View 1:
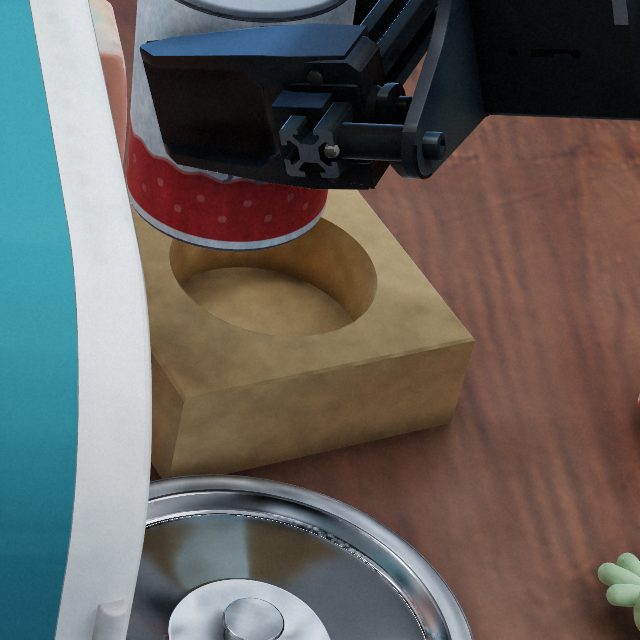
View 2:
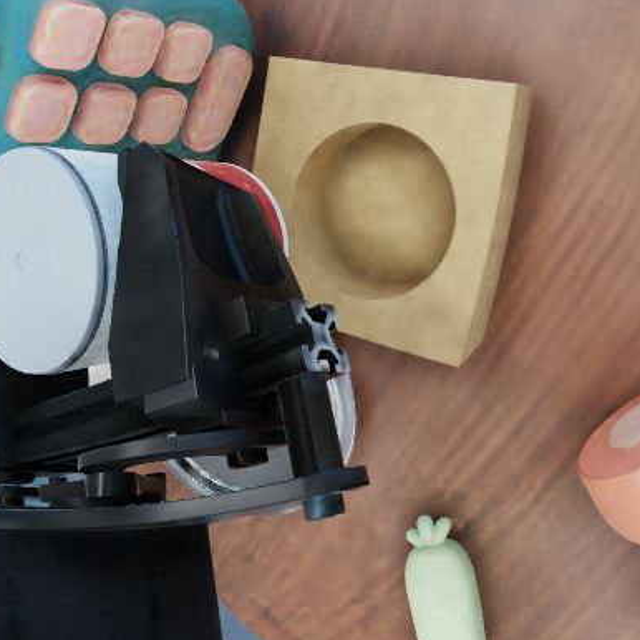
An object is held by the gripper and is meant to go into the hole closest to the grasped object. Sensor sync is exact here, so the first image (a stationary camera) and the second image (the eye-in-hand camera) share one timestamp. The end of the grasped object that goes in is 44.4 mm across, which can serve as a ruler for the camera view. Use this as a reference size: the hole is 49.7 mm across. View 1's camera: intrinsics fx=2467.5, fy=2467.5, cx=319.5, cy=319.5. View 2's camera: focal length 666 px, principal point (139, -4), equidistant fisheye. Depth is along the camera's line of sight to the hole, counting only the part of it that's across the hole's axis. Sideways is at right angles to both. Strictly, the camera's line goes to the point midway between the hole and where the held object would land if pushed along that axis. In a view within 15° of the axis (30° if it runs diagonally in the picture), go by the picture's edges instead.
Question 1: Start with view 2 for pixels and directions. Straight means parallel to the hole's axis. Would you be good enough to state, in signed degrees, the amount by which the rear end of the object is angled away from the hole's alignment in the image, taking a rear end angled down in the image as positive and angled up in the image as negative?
-4°

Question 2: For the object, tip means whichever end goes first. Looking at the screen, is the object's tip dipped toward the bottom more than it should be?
Yes

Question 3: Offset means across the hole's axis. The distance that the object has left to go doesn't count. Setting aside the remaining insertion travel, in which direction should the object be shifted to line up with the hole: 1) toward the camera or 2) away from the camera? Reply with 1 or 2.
1

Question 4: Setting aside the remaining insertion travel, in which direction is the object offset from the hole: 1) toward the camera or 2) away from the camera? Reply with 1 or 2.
2

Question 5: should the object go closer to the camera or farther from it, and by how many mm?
closer to the camera, 27 mm
